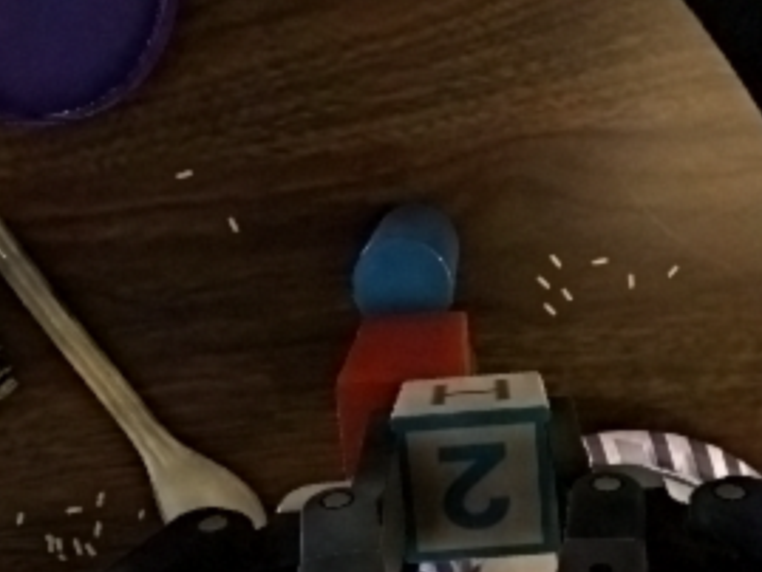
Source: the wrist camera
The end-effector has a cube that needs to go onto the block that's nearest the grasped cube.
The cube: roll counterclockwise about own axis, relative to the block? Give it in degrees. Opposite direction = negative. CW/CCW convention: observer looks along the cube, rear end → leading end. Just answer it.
2

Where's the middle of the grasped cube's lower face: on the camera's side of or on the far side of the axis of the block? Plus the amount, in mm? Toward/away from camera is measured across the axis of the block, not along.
Camera's side, 5.3 mm

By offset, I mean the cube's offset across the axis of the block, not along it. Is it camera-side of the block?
Yes.

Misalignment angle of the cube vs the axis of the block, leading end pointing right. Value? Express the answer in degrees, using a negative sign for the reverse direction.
1

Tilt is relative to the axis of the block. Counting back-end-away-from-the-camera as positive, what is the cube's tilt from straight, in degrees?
-6 degrees

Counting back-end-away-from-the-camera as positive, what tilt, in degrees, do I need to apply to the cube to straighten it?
6 degrees

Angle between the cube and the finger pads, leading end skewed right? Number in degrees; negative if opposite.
0
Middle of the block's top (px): (403, 439)
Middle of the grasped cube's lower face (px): (476, 441)
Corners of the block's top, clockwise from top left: (333, 382), (463, 376), (470, 494), (346, 500)
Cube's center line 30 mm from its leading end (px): (475, 486)
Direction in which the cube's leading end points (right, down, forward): [0.00, -0.26, 0.97]
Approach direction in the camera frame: [0.00, -0.35, 0.94]
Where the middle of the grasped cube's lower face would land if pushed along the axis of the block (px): (476, 426)
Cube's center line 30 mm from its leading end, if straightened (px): (475, 501)
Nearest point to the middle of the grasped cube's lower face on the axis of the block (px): (400, 455)
